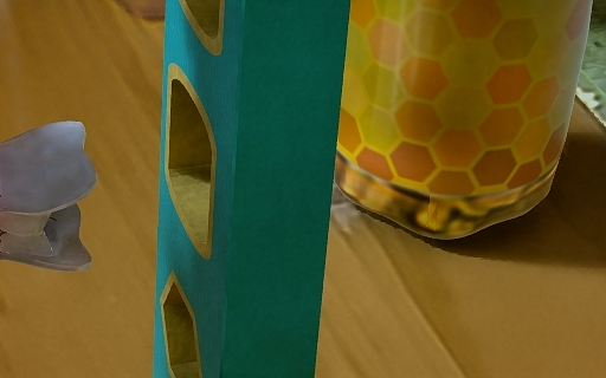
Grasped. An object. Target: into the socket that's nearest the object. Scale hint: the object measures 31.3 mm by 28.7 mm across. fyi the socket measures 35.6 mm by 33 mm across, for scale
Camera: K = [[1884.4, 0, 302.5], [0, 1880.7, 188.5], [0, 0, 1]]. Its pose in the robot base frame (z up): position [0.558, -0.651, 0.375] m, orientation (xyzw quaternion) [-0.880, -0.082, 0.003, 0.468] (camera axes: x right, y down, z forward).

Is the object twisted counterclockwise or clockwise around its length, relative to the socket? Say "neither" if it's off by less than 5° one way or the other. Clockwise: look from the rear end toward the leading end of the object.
Clockwise
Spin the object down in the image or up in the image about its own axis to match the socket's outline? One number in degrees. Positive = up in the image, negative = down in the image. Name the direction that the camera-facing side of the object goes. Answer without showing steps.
8
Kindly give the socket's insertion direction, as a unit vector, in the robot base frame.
[0.88, 0.47, 0.00]
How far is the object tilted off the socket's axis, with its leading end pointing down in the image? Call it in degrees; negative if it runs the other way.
3
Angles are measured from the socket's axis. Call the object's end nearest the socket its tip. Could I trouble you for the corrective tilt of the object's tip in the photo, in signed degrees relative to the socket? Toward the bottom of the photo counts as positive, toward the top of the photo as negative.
-3°
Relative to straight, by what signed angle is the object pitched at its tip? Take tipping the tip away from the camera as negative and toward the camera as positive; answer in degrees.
+3°
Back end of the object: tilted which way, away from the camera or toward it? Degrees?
Away from the camera, 3°
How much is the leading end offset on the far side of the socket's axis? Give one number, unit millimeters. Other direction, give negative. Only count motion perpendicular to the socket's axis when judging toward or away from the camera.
3
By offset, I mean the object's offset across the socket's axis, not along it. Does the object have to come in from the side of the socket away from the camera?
Yes
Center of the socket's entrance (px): (189, 160)
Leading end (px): (88, 194)
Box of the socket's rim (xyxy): [168, 78, 211, 243]
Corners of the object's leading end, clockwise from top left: (83, 115), (99, 178), (93, 273), (78, 210)
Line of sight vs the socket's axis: 75°
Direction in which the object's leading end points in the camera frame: [0.96, -0.08, 0.26]
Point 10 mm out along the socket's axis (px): (149, 166)
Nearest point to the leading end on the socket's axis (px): (88, 174)
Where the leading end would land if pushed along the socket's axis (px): (188, 180)
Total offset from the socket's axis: 6 mm
